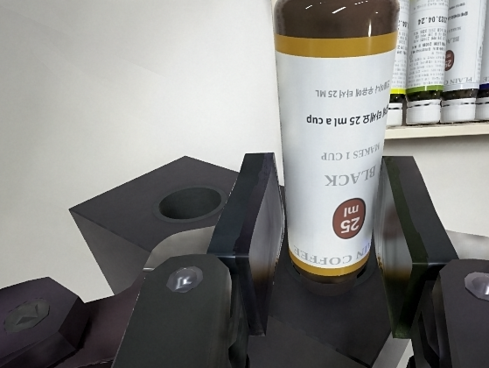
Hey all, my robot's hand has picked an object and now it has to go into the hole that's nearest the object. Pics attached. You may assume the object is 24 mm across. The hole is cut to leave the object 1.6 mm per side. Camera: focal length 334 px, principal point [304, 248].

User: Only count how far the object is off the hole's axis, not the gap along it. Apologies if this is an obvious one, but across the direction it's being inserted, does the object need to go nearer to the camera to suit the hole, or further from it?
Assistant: further
